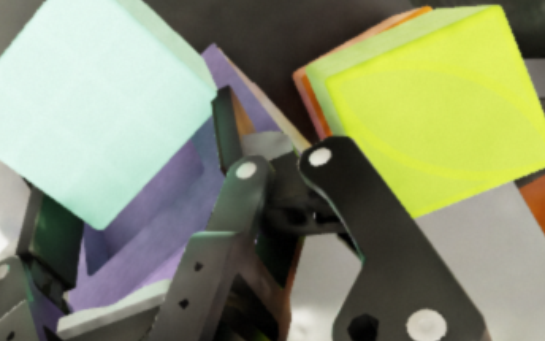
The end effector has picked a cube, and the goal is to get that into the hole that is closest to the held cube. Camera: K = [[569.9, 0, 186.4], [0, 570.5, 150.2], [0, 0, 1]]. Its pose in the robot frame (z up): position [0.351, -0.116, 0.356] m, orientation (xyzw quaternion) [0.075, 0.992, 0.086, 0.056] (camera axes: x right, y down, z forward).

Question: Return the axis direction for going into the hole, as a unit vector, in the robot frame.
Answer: [-0.51, 0.72, -0.46]
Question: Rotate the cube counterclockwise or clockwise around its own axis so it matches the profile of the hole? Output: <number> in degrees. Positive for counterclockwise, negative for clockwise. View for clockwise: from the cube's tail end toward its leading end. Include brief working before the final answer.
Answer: Across its leading end, its midline runs from (105, 197) to (214, 79)
Matched to the hole, that would run from (105, 197) to (215, 79)
So it's rolled about 0°
=> 0
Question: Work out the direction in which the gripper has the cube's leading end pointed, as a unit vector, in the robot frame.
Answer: [-0.60, 0.75, -0.27]
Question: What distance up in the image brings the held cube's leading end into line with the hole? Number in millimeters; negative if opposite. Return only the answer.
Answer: -18.9
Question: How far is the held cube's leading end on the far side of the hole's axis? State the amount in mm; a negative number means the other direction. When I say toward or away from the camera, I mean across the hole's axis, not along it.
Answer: -22.2
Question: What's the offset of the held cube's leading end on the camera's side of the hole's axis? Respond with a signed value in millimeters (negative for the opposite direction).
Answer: 22.2
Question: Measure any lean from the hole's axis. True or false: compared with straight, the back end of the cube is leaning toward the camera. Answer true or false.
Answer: false
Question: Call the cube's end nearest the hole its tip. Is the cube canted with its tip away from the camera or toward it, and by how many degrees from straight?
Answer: Tip toward the camera, 13°
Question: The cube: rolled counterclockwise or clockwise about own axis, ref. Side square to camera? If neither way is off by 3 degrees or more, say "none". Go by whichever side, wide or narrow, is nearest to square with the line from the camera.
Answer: Clockwise
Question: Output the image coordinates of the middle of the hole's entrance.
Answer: (133, 184)
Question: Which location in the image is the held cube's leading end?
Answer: (158, 140)
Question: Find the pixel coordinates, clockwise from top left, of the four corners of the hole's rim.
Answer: (77, 194), (173, 102), (206, 170), (88, 279)
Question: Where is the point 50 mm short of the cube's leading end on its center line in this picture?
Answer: (45, 48)
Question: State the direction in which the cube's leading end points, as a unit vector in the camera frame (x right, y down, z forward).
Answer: [0.74, 0.60, 0.31]
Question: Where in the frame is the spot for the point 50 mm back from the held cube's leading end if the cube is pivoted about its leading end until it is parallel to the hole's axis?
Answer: (49, 50)
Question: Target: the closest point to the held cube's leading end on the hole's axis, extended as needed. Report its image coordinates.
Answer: (106, 164)
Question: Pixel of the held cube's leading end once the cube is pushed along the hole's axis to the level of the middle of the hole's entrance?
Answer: (186, 163)
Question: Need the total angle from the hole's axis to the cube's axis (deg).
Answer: 13 degrees
